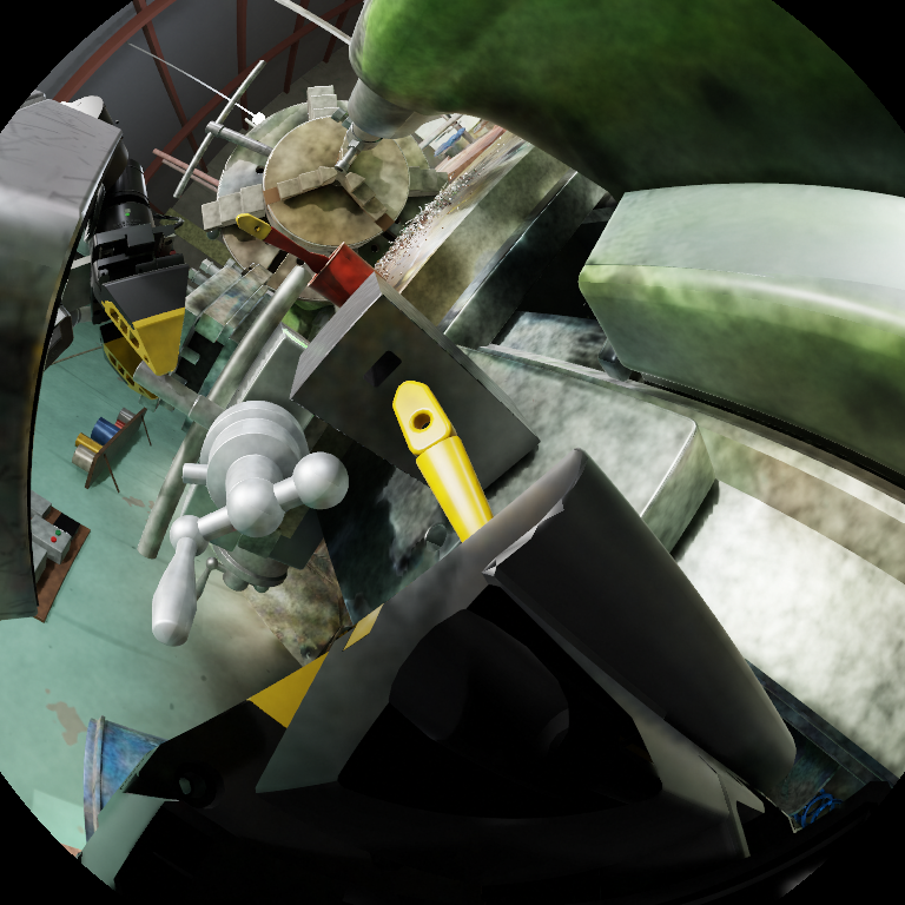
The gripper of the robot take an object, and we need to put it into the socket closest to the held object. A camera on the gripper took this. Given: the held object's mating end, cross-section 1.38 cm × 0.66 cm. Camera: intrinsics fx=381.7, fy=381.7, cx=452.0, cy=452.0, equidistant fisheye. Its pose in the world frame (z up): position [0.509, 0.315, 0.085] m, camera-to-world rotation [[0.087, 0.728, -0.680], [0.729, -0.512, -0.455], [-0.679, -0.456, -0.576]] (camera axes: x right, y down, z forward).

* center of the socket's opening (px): [382, 369]
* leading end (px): [406, 386]
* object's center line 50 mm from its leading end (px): [473, 520]
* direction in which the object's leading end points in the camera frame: [-0.40, -0.76, 0.51]
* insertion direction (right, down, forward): [-0.24, -0.60, 0.76]
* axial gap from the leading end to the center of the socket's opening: 18.5 mm
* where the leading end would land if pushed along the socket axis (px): [399, 363]
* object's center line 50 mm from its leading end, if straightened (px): [439, 495]
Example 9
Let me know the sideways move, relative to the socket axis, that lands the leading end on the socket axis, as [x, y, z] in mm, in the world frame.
[1.2, -5.5, 3.4]
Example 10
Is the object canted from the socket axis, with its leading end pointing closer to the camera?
yes
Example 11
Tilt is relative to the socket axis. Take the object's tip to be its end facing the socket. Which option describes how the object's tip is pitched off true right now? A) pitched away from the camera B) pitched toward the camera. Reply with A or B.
B
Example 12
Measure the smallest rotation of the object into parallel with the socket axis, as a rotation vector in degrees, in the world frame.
[4, -18, 4]
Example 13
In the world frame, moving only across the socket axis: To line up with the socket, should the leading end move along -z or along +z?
+z
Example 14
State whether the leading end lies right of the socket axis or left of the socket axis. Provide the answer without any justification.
right
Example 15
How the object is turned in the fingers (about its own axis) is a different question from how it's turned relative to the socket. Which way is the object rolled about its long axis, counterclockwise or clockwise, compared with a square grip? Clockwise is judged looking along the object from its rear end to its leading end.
clockwise
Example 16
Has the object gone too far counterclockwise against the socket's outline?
No
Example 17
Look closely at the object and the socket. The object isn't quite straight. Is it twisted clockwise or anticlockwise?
clockwise
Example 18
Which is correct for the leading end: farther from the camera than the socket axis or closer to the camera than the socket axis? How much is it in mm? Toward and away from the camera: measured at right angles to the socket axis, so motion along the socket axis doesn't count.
closer, 0.6 mm
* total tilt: 19 deg
